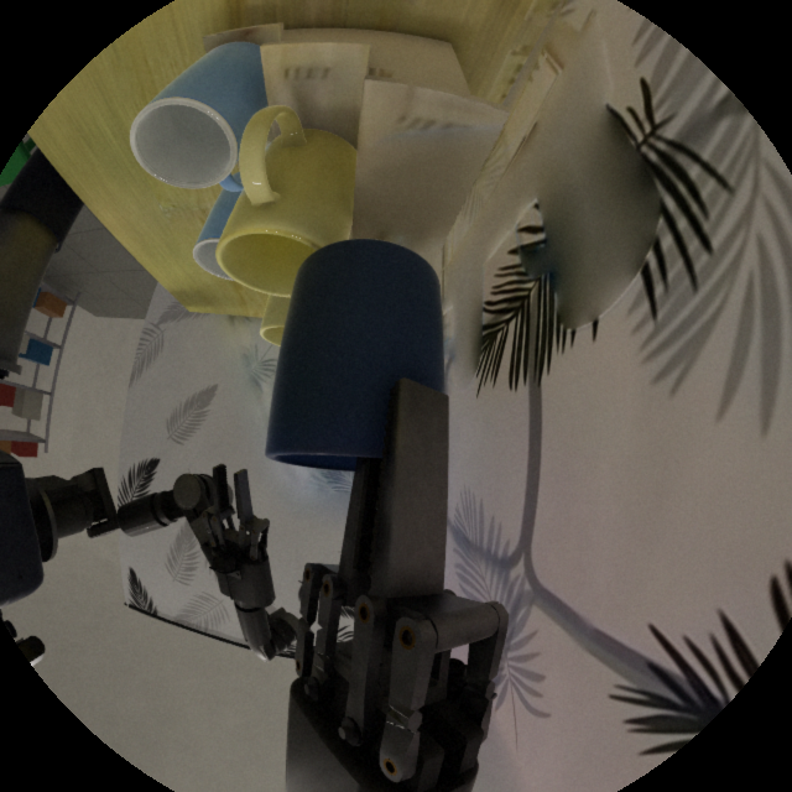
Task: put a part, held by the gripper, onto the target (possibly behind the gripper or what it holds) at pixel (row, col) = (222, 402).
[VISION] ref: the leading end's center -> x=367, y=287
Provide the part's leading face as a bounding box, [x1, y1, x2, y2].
[298, 236, 438, 323]
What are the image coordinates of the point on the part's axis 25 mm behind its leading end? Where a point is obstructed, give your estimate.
x=364, y=325
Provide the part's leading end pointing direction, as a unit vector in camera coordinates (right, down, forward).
[0.03, -0.95, 0.31]
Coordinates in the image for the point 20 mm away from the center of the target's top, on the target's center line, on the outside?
x=399, y=246
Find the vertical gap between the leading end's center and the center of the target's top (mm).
51
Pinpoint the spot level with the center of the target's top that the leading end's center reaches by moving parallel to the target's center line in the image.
x=379, y=219
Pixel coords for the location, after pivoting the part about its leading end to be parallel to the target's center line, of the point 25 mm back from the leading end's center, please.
x=361, y=328
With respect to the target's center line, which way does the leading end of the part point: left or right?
left
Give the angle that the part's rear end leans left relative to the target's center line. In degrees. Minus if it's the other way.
-3
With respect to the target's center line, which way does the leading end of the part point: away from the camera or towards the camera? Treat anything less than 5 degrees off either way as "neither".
away
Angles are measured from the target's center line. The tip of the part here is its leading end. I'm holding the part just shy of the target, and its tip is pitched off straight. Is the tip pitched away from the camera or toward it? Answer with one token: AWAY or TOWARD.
AWAY
